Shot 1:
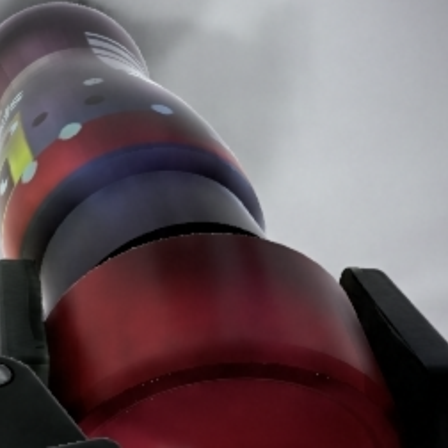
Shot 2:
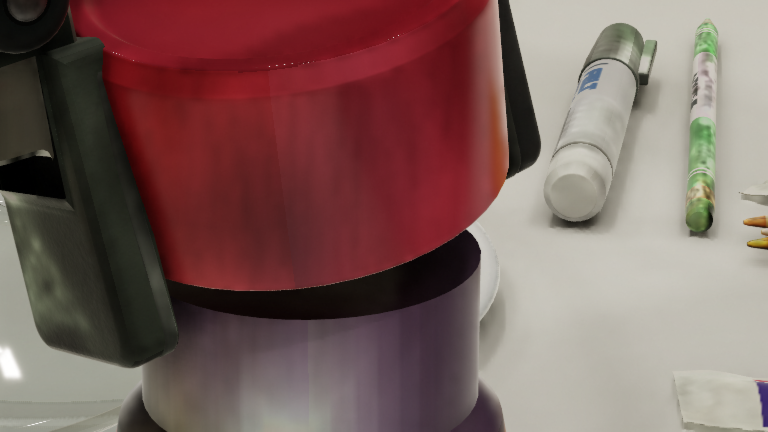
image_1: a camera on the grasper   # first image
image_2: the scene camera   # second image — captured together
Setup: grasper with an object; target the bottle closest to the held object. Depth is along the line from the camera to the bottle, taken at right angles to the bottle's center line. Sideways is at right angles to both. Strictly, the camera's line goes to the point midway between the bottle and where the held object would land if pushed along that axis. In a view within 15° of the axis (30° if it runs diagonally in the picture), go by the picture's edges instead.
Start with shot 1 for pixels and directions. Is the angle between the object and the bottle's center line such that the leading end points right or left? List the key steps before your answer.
Leading end at x=193, y=360
10 mm back along its center line: x=202, y=405
If it were straight, that would be at x=214, y=401
The difference has a component of 12.7 px left
At about 6.58 px/mm, that's 12.7 / 6.58 = 1.9 mm
Its tail end leans asin(1.9 / 10) = 11° that way, so its leading end points right
So: Right
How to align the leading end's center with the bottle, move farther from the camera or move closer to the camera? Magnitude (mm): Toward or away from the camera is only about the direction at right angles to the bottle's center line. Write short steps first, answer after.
Shot 1: leading end at x=193, y=360, bottle at x=178, y=327
Shot 2: leading end at x=299, y=176, bottle at x=308, y=252
Let g be the gap along the axis, d the offset away from shot 1's camera, and s the offset to the right in shot 1
s ≈ -0.3 mm
In shot 1 it looks 5.7 mm out along the axis: 0.65 g + 0.76 d = 5.7
In shot 2 it looks 9.1 mm out along the axis: 0.93 g - 0.16 d + 0.33 s = 9.1
Solving: g = 9.7 mm, d = -0.8 mm
So: Farther, 0.8 mm
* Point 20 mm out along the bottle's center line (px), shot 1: x=218, y=405
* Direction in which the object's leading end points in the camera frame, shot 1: [0.02, -0.54, 0.84]
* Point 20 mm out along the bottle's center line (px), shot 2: x=306, y=94
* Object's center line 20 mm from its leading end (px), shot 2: x=280, y=25
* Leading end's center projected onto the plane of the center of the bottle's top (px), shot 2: x=300, y=252
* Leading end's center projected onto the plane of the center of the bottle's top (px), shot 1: x=175, y=325
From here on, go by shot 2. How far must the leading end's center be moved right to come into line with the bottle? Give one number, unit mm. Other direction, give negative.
+0.9
